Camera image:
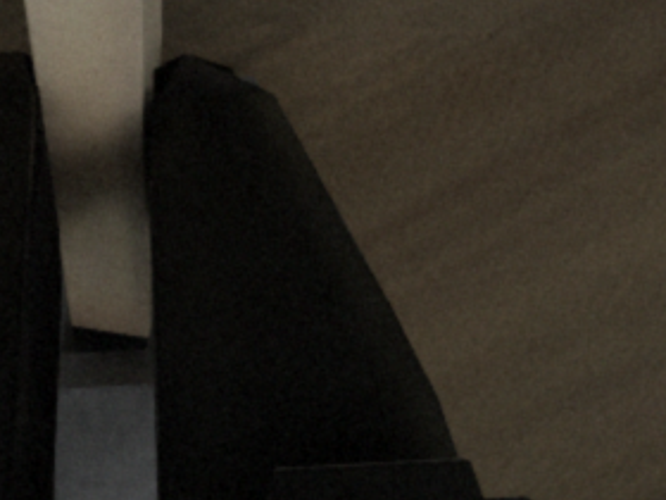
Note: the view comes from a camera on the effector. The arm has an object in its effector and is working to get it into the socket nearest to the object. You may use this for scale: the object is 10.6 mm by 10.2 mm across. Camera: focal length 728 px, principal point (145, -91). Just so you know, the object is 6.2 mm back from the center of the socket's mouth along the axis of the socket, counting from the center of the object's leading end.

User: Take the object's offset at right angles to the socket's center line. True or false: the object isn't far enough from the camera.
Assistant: True

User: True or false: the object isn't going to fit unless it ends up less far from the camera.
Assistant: False

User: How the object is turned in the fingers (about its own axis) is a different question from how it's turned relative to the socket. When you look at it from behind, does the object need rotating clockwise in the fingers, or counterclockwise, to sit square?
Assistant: counterclockwise

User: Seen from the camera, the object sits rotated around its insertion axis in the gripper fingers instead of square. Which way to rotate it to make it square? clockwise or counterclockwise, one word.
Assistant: counterclockwise

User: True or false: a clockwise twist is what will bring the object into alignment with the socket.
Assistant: False

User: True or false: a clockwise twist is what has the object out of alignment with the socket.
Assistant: True

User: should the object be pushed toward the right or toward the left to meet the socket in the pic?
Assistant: toward the left

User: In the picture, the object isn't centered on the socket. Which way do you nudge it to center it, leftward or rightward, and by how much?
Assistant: Leftward, 2 mm

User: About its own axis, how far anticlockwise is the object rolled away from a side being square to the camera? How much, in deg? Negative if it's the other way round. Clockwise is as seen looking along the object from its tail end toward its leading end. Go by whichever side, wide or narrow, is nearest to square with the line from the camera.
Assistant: -15

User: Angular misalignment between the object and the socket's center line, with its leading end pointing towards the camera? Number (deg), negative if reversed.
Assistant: -20

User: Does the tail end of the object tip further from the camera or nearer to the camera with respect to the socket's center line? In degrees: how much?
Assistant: 20° nearer

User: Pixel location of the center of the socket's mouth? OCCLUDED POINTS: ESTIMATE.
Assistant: (107, 316)

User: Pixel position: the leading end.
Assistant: (118, 290)

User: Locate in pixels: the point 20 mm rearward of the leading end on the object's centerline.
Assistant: (112, 197)

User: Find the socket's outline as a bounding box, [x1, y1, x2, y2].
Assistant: [61, 282, 149, 354]

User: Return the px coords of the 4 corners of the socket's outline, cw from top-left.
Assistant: (69, 286), (147, 282), (149, 349), (61, 354)

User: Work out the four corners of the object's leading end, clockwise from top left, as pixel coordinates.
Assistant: (88, 246), (163, 257), (151, 339), (69, 326)

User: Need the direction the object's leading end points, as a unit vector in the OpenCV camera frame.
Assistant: [0.02, 0.83, 0.56]

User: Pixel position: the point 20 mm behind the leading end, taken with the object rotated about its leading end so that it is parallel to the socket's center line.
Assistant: (108, 152)

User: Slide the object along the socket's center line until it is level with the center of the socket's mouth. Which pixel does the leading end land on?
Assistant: (121, 330)

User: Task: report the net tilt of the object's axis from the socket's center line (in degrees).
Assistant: 20
